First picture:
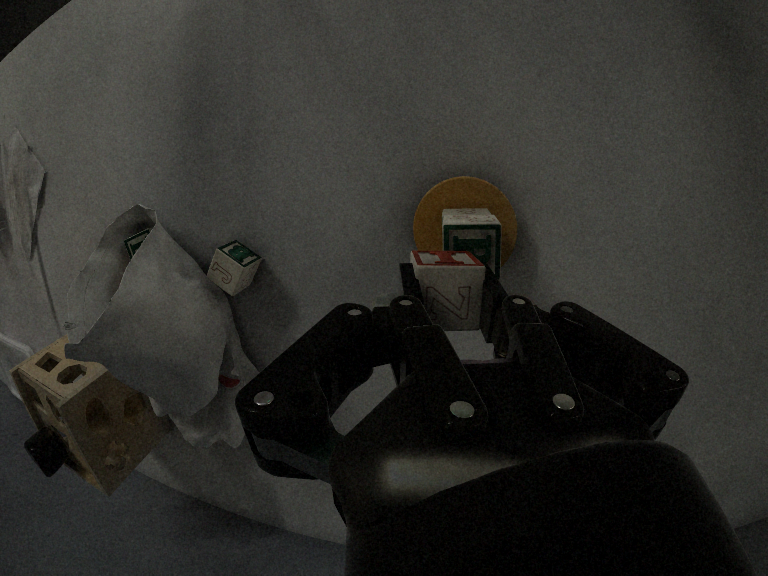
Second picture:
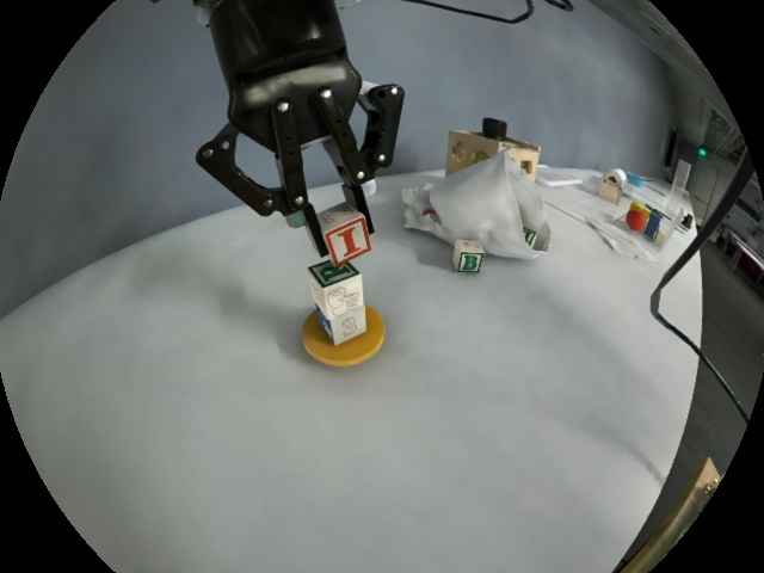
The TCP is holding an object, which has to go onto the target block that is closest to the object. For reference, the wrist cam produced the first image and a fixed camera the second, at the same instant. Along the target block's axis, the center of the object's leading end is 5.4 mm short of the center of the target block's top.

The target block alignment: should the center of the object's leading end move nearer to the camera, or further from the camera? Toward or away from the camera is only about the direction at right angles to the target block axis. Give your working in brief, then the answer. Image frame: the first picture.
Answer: The first picture: leading end at [439, 279], target block at [472, 252]
The second picture: leading end at [345, 249], target block at [333, 270]
Let g be the gap along the axis, d the offset away from the first picture's camera, and s the offset to the right in the first picture
s ≈ -17.2 mm
In the first picture it looks 10.0 mm out along the axis: 0.25 g + 0.95 d + 0.18 s = 10.0
In the second picture it looks 14.6 mm out along the axis: 0.82 g + 0.53 d - 0.21 s = 14.6
Solving: g = 5.4 mm, d = 12.4 mm
So: nearer
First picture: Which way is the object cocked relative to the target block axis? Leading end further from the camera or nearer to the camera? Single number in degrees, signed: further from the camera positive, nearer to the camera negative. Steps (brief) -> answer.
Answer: Leading end at [439, 279]
30 mm back along its center line: [449, 299]
If it were straight, that would be at [436, 301]
The difference has a component of 1.4 px nearer to the camera
At about 2.16 px/mm, that's 1.4 / 2.16 = 0.6 mm
Its back end leans asin(0.6 / 30) = 1° that way, so its leading end points further from the camera
So: 1
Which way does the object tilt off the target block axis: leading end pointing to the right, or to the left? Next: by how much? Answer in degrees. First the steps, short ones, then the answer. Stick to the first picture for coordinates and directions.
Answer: Leading end at [439, 279]
30 mm back along its center line: [449, 299]
If it were straight, that would be at [436, 301]
The difference has a component of 13.4 px to the right
At about 2.32 px/mm, that's 13.4 / 2.32 = 5.8 mm
Its back end leans asin(5.8 / 30) = 11° that way, so its leading end points to the left
So: left, 11°
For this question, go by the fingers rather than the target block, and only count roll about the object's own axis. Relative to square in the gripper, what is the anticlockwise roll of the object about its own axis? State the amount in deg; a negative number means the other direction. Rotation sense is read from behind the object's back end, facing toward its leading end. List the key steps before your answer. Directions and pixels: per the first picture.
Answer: Across its leading end, its midline runs from [409, 279] to [468, 279]
Square in the fingers, that would run from [409, 279] to [468, 279]
So it's rolled about 0°
So: 0
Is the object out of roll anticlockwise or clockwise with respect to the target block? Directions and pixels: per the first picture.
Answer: clockwise
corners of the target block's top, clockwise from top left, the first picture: [441, 223], [502, 223], [500, 280], [443, 280]
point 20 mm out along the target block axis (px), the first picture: [474, 263]
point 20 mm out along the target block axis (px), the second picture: [330, 245]
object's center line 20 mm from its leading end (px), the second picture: [339, 227]
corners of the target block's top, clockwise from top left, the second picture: [306, 267], [342, 254], [362, 273], [322, 288]
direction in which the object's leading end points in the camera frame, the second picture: [0.15, 0.69, 0.71]
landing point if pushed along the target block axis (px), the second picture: [346, 255]
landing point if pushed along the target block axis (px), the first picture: [439, 276]
